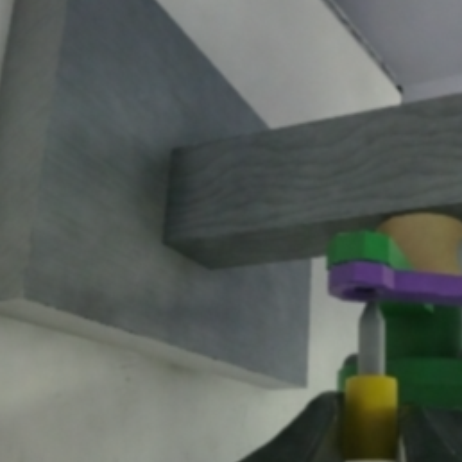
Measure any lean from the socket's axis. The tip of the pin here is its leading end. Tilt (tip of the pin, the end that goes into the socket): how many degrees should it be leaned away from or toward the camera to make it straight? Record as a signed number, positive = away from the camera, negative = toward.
-5°
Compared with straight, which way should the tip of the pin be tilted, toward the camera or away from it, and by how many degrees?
Toward the camera, 5°
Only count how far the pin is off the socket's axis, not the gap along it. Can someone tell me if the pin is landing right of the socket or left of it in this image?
It's landing right of it.
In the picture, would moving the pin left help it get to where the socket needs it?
Yes
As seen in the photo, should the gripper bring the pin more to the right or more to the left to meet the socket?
It should bring it more to the left.
